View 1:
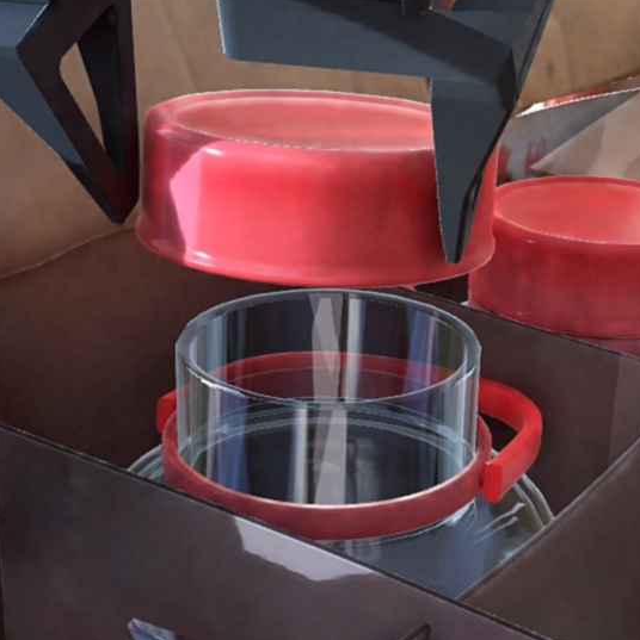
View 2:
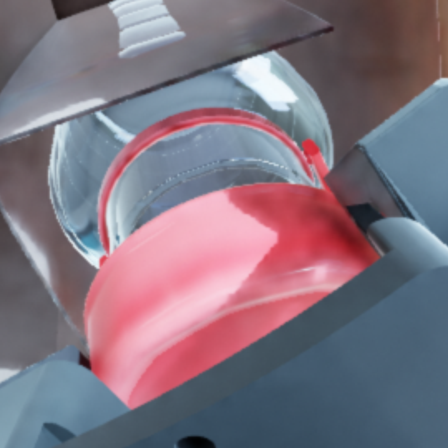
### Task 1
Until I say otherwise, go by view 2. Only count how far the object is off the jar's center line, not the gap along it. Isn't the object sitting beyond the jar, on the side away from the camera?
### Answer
No

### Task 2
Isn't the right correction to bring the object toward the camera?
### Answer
No

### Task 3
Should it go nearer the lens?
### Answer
No

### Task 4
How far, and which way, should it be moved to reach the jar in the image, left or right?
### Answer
1.6 mm right

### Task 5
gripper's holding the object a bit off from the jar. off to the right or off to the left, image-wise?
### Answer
to the left

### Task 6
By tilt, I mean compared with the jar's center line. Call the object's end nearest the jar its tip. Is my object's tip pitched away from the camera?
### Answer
No.
